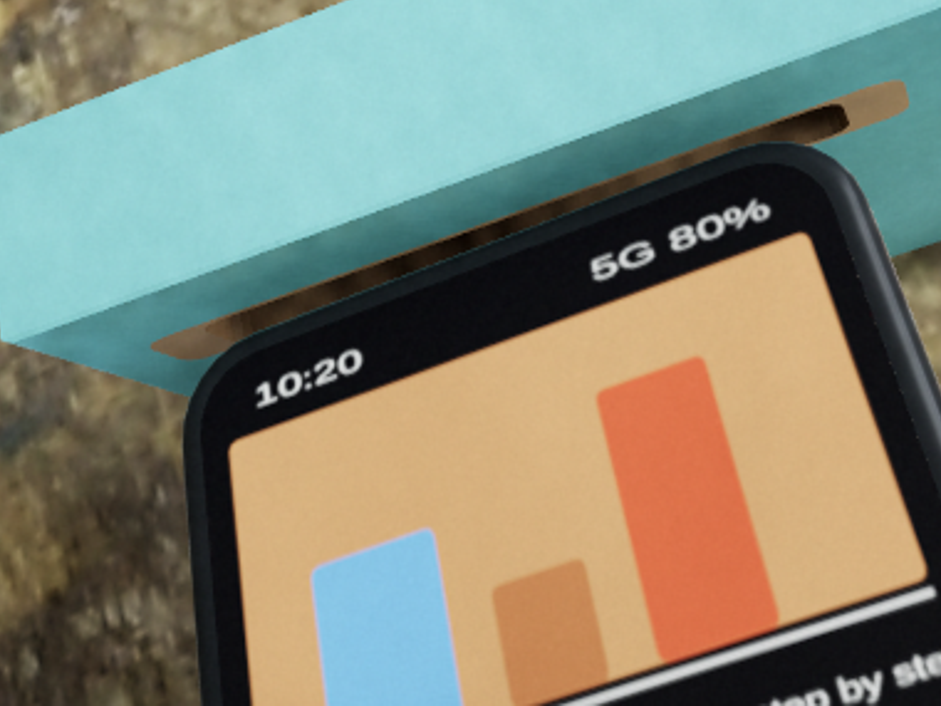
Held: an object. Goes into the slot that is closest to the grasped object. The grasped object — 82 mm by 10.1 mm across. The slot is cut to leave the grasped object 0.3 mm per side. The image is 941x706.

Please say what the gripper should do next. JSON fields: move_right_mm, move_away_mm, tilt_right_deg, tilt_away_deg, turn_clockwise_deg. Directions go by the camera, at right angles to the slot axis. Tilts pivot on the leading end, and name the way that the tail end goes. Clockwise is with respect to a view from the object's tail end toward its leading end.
{"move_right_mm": 2.8, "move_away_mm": 7.9, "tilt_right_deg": 2, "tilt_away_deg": 11, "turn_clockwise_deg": 1}
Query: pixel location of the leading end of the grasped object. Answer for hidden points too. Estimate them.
[502, 254]
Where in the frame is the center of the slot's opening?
[520, 229]
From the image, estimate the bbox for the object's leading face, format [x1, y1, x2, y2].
[219, 133, 794, 365]
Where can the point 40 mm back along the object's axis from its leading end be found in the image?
[576, 593]
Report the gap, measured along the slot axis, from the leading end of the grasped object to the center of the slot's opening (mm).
5.1 mm
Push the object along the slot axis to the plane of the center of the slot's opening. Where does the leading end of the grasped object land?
[491, 214]
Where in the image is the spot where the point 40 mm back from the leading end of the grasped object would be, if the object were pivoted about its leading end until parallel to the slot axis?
[591, 605]
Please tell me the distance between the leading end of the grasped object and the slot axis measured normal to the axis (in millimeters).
8.4 mm
